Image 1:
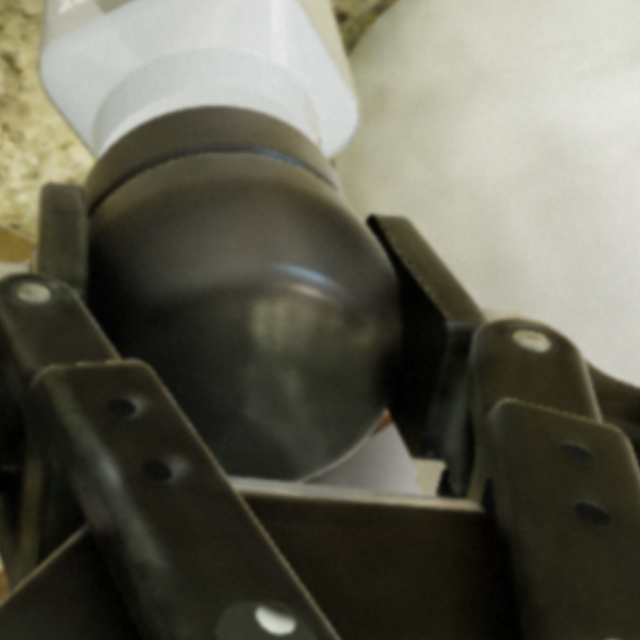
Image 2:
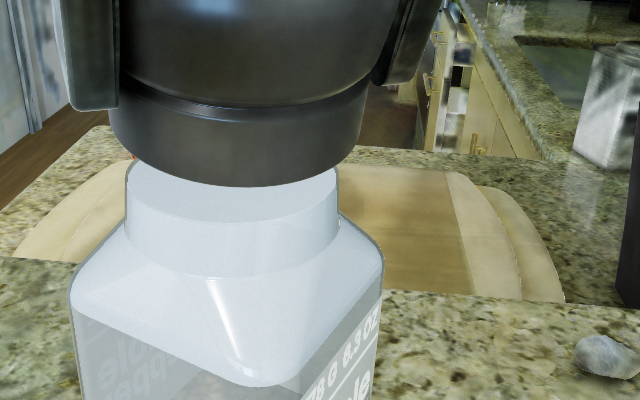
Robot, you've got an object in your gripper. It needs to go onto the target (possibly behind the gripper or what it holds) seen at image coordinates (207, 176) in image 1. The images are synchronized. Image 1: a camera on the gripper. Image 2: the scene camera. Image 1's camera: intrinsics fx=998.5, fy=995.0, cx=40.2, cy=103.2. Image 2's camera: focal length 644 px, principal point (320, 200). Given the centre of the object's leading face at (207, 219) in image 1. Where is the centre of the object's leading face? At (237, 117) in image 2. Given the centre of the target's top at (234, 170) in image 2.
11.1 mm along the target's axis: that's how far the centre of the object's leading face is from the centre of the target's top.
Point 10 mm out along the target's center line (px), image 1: (211, 214)
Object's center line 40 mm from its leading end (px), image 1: (237, 383)
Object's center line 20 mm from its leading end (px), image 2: (241, 16)
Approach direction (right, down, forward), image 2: [-0.04, 0.88, 0.47]
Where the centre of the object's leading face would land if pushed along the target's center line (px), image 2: (238, 169)
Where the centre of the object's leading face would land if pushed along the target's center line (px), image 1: (203, 176)

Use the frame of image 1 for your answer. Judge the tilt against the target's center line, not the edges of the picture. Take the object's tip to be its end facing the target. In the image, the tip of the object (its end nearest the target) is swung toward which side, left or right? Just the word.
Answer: left

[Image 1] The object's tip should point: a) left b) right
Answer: b

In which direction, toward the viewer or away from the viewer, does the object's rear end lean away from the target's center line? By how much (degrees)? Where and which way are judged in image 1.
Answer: Toward, 9°

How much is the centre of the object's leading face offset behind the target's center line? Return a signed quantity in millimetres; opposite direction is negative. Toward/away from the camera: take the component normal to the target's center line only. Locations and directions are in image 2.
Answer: 0.3

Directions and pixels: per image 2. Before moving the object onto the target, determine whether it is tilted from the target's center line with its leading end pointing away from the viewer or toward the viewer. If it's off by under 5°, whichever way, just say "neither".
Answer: Away

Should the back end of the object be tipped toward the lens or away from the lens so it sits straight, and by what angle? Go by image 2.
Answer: Away from the lens, 9°
